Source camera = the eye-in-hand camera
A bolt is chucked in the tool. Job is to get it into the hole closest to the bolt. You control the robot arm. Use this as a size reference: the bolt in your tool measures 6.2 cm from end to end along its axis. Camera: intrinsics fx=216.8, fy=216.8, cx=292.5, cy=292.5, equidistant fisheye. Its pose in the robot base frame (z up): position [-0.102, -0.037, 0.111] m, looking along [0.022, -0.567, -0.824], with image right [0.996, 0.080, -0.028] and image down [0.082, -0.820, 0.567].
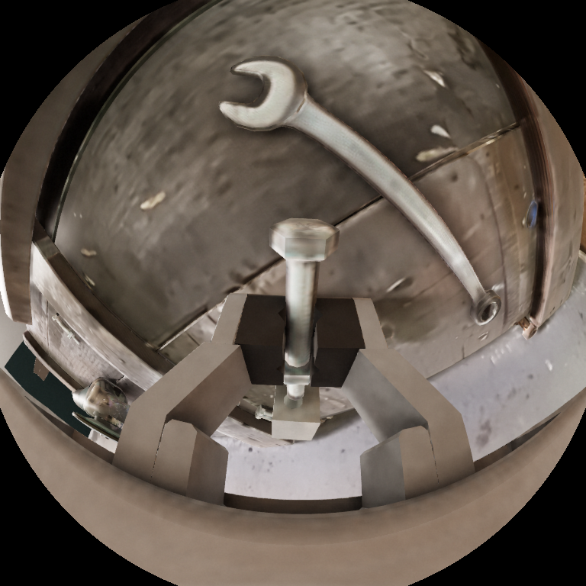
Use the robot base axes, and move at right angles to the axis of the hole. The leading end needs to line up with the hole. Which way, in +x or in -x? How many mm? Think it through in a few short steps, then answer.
Move right ≈ -0.3 mm, along [0.99, 0.00, 0.13]
Move away from the camera ≈ -0.9 mm, along [0.13, 0.00, -0.99]
x: -0.3 × 0.99 + -0.9 × 0.13 = -0.4 mm
Answer: -x, 0.4 mm
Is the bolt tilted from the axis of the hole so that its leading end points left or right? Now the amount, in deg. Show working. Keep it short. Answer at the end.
Leading end at (295, 394)
50 mm back along its center line: (301, 276)
If it were straight, that would be at (315, 279)
The difference has a component of 14.7 px left
At about 4.58 px/mm, that's 14.7 / 4.58 = 3.2 mm
Its back end leans asin(3.2 / 50) = 4° that way, so its leading end points right
Answer: Right, 4°
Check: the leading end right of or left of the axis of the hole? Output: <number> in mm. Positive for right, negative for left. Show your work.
Leading end at (295, 394), hole at (293, 400)
Gap along the axis ≈ 3.6 mm
Pushed straight in, it lands at (294, 398)
Its miss has a component of 0.9 px right
Scale that way ≈ 2.59 px/mm
Offset = 0.9 / 2.59 = 0.3 mm
Answer: 0.3
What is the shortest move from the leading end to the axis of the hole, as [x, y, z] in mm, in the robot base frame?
[-0.5, 0.0, 0.9]
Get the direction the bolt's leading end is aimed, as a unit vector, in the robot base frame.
[0.06, -1.00, 0.01]
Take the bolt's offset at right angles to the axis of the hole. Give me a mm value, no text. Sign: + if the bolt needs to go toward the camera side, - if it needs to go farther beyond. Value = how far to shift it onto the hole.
0.9
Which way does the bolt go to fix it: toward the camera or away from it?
Toward the camera, 0.9 mm.
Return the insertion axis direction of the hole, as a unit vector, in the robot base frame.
[0.00, -1.00, 0.00]
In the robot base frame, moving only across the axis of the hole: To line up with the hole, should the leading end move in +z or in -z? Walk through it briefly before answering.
Move right ≈ -0.3 mm, along [0.99, 0.00, 0.13]
Move away from the camera ≈ -0.9 mm, along [0.13, 0.00, -0.99]
z: -0.3 × 0.13 + -0.9 × -0.99 = 0.9 mm
Answer: +z
